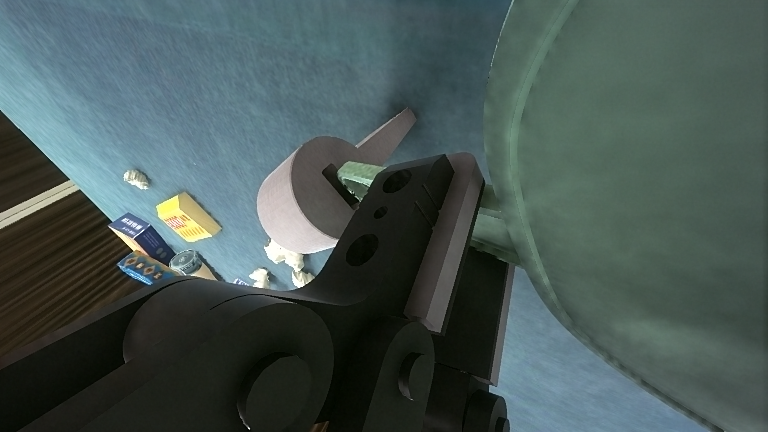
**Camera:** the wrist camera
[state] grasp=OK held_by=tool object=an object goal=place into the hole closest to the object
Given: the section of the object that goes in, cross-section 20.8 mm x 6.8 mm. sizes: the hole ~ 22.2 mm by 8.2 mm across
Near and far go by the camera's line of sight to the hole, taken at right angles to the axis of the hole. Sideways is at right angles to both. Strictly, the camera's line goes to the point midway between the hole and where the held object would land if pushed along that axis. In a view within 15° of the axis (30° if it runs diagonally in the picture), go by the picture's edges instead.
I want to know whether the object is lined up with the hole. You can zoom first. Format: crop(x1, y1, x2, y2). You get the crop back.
crop(290, 150, 390, 250)
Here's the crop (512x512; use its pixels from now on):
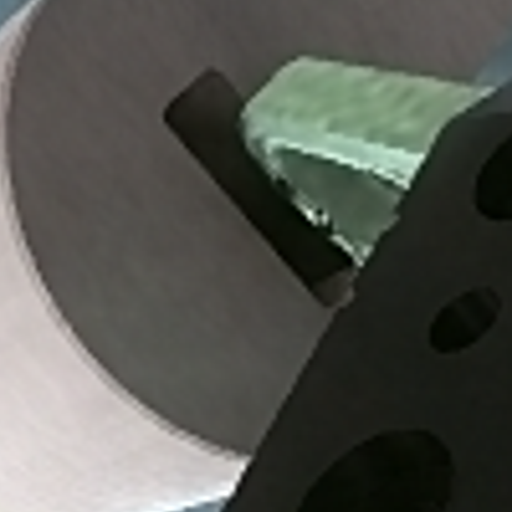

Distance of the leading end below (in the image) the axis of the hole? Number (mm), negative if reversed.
-1.2

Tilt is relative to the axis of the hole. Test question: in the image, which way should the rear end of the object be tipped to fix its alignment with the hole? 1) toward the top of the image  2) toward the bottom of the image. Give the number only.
1

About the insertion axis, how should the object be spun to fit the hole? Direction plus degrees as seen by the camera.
CW 9°

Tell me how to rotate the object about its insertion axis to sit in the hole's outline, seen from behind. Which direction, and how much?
Clockwise, 9 degrees

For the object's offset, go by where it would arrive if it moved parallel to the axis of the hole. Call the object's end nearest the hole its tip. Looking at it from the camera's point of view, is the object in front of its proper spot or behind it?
behind

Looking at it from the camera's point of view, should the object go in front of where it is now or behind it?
front

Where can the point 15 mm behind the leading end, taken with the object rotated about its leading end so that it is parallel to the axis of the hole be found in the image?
(407,95)

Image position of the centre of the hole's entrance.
(271,189)

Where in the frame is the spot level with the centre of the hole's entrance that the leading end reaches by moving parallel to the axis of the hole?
(272,172)

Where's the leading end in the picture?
(296,158)

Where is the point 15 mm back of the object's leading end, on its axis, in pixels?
(392,187)

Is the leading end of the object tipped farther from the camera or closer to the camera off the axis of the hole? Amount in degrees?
Farther, 19°

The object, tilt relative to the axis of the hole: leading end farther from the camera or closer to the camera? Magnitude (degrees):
Farther, 19°

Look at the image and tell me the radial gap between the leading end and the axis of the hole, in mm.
1.6 mm
